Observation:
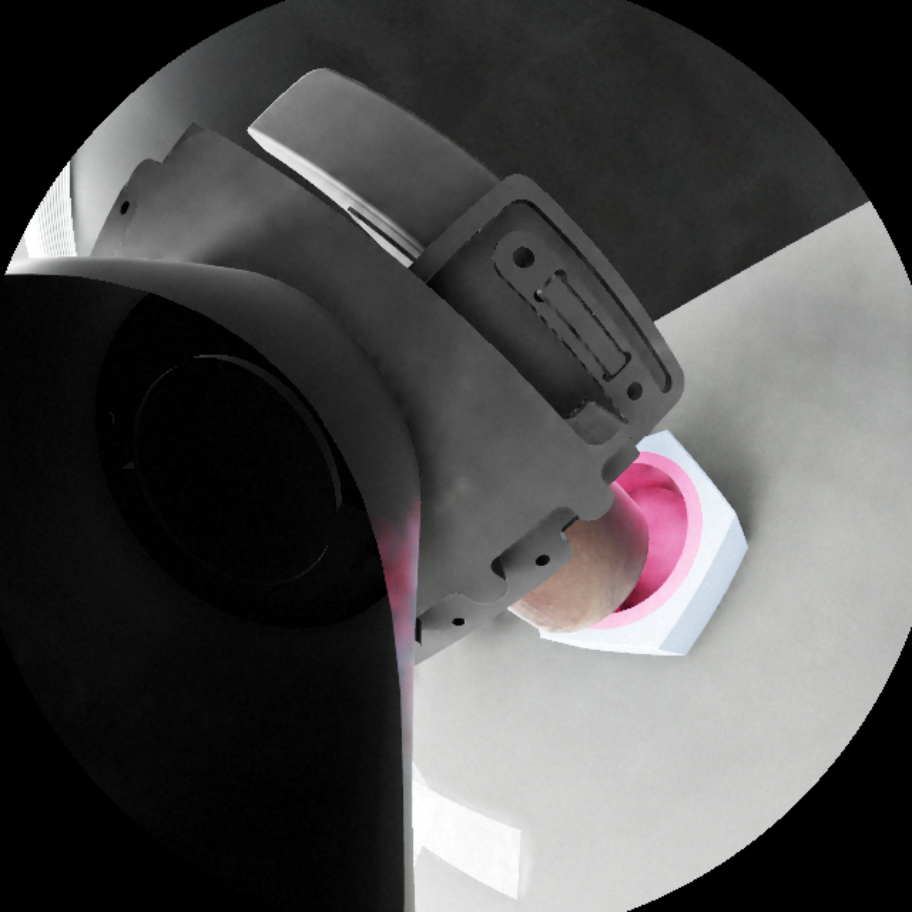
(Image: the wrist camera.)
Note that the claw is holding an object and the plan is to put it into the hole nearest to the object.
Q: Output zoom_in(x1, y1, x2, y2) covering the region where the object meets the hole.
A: zoom_in(400, 380, 780, 760)
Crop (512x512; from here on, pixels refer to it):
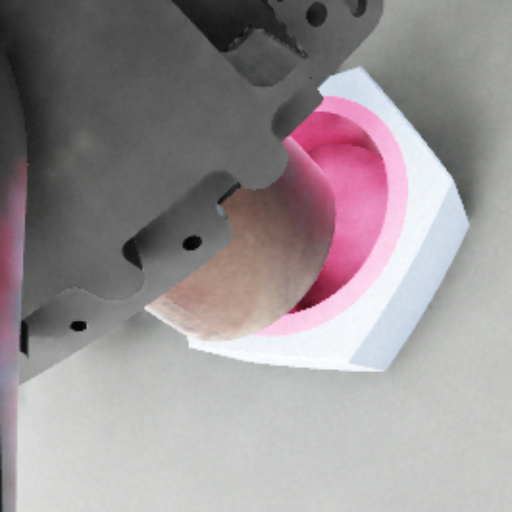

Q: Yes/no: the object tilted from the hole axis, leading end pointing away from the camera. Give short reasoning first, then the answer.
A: If it were straight, the object would be seen about 39° from end-on
It's seen about 46° from end-on
Its back end leans 46 - 39 = 7° away from the camera, so its leading end points towards the camera
=> no

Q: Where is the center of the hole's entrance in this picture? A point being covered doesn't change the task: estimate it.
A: x=285, y=207

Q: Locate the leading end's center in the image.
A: x=241, y=242

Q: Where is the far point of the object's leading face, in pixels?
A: x=192, y=205

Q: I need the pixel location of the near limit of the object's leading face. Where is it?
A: x=308, y=293

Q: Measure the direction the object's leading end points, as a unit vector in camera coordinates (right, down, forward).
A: [0.74, 0.62, 0.28]

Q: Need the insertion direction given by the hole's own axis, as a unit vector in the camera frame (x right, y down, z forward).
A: [0.76, 0.51, 0.41]

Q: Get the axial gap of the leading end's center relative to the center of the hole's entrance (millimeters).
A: 9.1 mm

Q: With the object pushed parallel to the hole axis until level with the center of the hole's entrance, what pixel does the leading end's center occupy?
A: x=253, y=249

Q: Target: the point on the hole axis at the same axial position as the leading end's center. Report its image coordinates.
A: x=274, y=198
